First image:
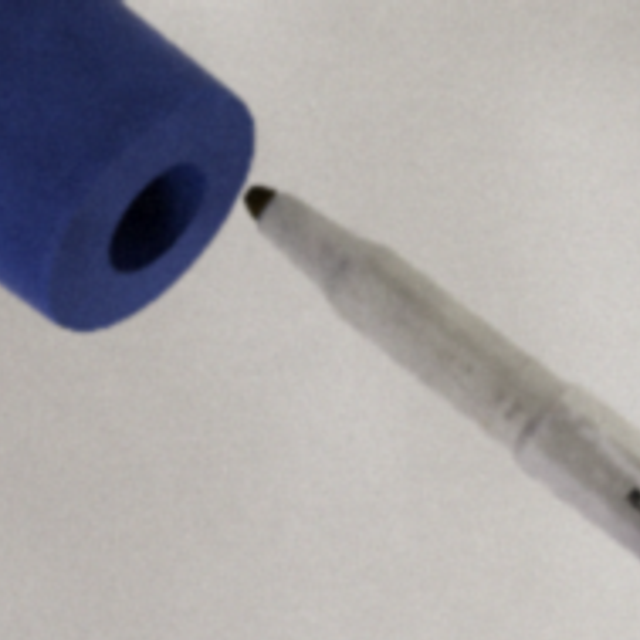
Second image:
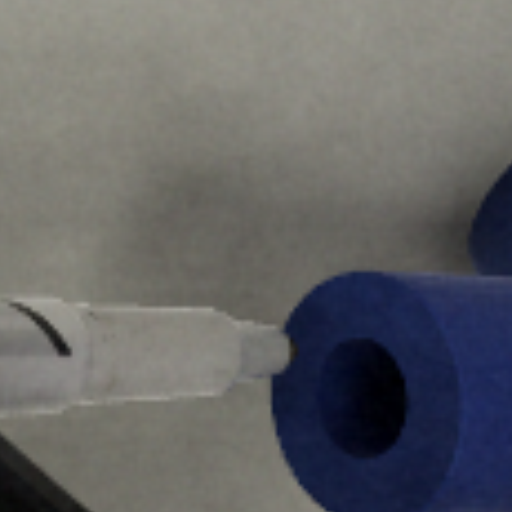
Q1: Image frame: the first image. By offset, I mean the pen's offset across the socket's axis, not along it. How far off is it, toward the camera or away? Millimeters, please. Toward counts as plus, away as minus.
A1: -4.6 mm
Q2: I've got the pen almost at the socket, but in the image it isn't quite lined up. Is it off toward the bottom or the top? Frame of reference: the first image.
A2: top
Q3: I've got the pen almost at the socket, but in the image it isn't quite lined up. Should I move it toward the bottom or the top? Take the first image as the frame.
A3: bottom
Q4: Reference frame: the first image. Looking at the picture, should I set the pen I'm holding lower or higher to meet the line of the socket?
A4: lower
